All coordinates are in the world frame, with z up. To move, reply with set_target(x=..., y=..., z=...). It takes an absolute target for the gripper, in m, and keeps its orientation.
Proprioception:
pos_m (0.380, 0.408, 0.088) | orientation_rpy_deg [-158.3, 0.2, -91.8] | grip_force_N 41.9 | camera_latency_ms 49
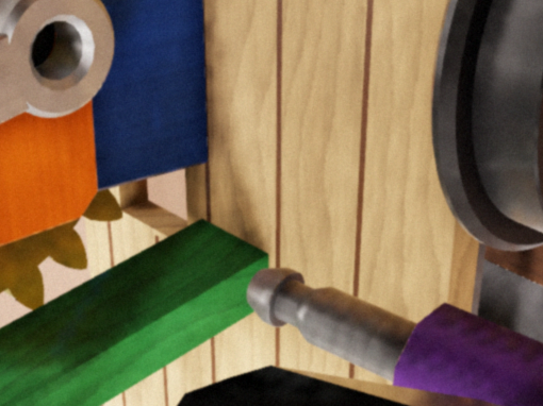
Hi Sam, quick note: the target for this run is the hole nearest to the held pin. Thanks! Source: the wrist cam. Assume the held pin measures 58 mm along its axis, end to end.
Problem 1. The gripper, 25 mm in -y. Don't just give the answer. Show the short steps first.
Now at (0.380, 0.408, 0.088)
Move by (0.000, -0.025, 0.000)
x: 0.380 + 0.000 = 0.380
y: 0.408 - 0.025 = 0.383
z: 0.088 + 0.000 = 0.088
So: set_target(x=0.380, y=0.383, z=0.088)
